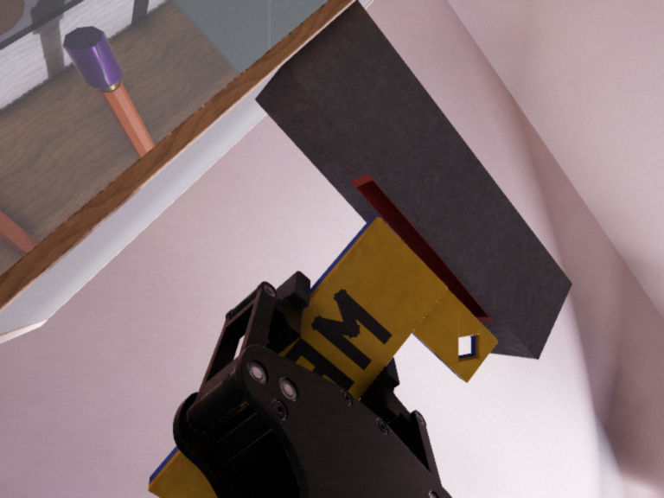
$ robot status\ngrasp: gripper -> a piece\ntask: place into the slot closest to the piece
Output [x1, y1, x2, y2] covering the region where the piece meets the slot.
[280, 70, 620, 410]
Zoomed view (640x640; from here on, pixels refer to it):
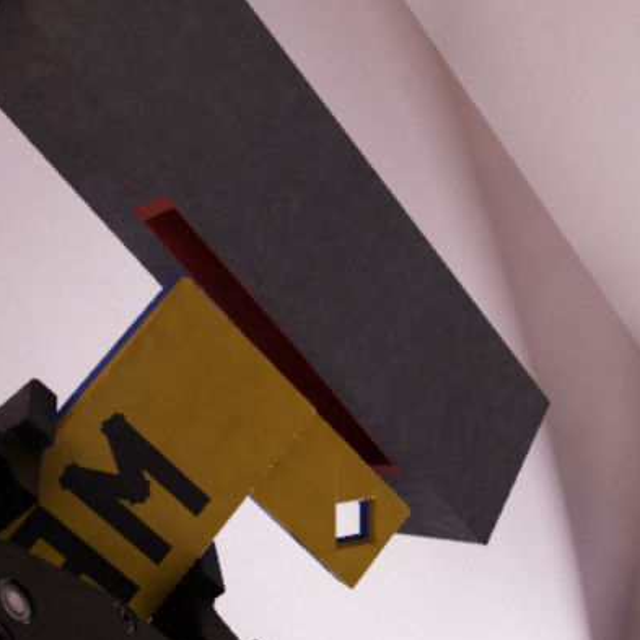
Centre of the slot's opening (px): [275, 348]
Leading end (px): [299, 399]
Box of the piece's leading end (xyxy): [173, 276, 411, 509]
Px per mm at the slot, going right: 4.3
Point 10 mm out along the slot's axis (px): [255, 378]
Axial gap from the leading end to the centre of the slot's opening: 10.2 mm

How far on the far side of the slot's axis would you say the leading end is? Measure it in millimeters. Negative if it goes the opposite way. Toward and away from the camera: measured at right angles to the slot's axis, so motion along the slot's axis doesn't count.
-3.0

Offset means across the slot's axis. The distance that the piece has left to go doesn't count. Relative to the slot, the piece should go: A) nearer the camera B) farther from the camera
B

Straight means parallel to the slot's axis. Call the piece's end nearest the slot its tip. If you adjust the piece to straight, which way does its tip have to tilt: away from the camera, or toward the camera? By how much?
Away from the camera, 14 degrees

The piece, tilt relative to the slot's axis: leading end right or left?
Right

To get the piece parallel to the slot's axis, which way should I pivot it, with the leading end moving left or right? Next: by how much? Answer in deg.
Left, 6°
